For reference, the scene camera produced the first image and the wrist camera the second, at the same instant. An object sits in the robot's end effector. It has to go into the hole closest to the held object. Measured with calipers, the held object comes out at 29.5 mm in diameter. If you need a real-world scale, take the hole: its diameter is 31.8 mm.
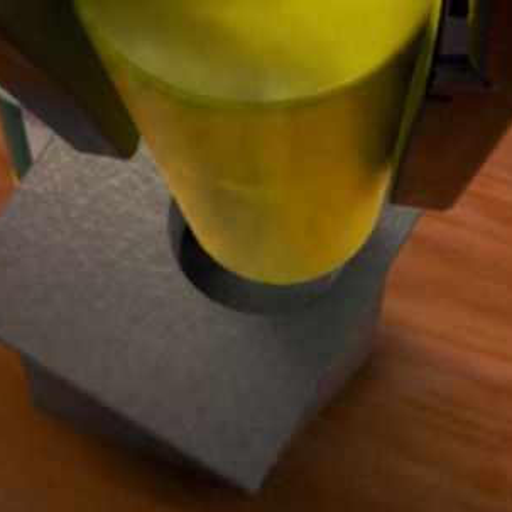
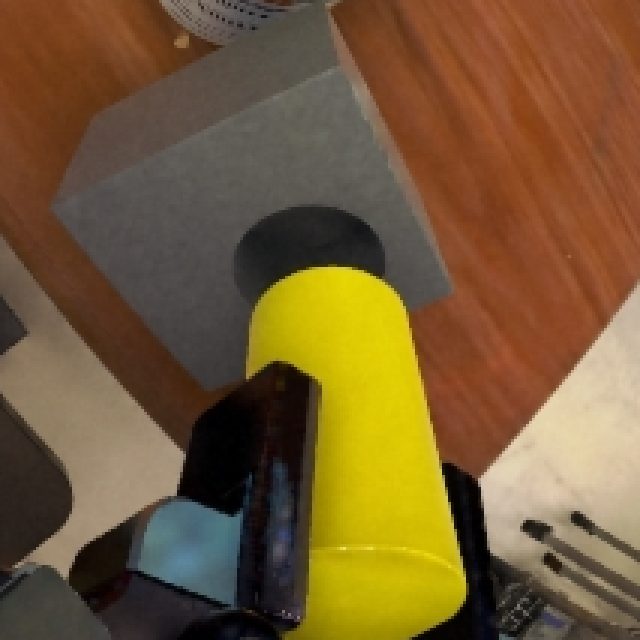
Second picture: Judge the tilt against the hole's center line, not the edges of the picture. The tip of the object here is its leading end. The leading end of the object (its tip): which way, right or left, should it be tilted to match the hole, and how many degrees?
Left, 2°
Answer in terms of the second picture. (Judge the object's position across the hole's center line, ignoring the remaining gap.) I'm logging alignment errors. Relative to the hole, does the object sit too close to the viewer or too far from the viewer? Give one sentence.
It sits too far from the viewer.
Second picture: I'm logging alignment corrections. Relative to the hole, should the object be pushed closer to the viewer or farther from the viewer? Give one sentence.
It should be pushed closer to the viewer.
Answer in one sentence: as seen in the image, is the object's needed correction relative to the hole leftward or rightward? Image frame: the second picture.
Its needed correction is leftward.
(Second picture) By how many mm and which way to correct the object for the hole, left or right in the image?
2.5 mm left
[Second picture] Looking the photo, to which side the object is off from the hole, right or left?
Right
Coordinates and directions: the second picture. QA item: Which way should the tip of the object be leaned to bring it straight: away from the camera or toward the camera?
The tip should be leaned 6° toward the camera.
